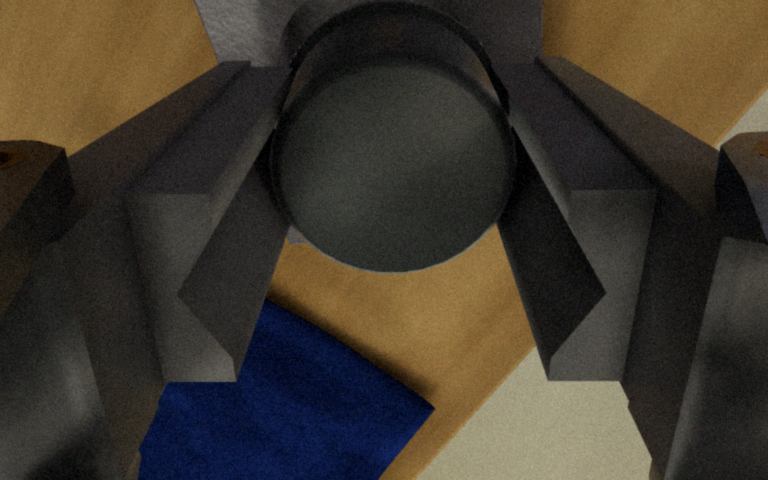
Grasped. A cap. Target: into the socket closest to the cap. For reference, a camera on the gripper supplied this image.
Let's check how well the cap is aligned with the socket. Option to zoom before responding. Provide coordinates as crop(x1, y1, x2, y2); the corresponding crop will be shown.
crop(250, 0, 650, 400)
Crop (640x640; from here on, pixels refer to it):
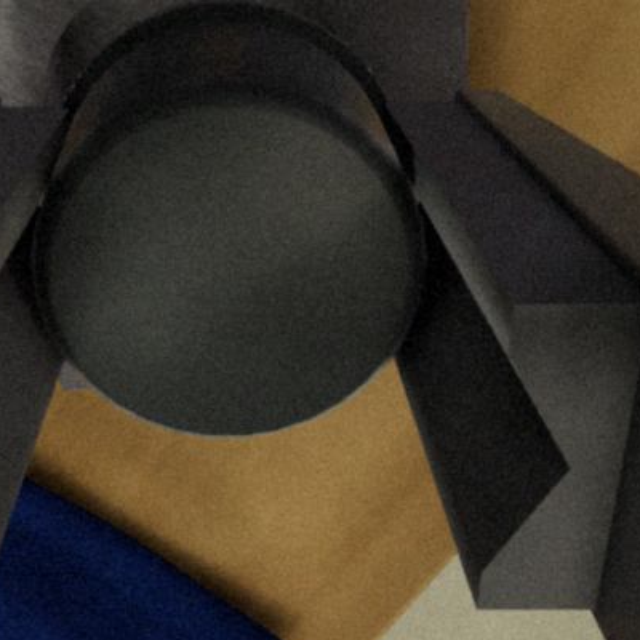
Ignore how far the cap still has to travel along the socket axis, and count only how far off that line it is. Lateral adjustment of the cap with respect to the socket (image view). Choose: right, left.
Left
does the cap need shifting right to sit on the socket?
no
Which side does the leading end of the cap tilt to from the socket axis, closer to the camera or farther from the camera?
farther
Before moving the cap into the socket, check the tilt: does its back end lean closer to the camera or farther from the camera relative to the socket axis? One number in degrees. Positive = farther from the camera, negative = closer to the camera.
-10
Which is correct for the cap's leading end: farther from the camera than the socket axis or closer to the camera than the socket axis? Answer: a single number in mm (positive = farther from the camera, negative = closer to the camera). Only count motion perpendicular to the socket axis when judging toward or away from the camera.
-2
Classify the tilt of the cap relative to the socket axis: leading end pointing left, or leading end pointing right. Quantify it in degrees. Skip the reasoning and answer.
2° left
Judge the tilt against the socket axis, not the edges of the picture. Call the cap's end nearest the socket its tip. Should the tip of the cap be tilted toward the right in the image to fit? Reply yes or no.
yes
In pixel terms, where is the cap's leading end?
[225, 181]
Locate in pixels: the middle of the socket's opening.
[200, 127]
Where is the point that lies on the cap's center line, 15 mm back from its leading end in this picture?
[227, 236]
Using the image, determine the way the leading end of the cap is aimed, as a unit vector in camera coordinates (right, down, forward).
[0.00, -0.52, 0.85]
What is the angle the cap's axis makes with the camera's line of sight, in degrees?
20
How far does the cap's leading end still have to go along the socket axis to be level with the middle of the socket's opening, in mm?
16 mm
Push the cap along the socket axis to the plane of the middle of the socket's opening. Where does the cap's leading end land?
[230, 114]
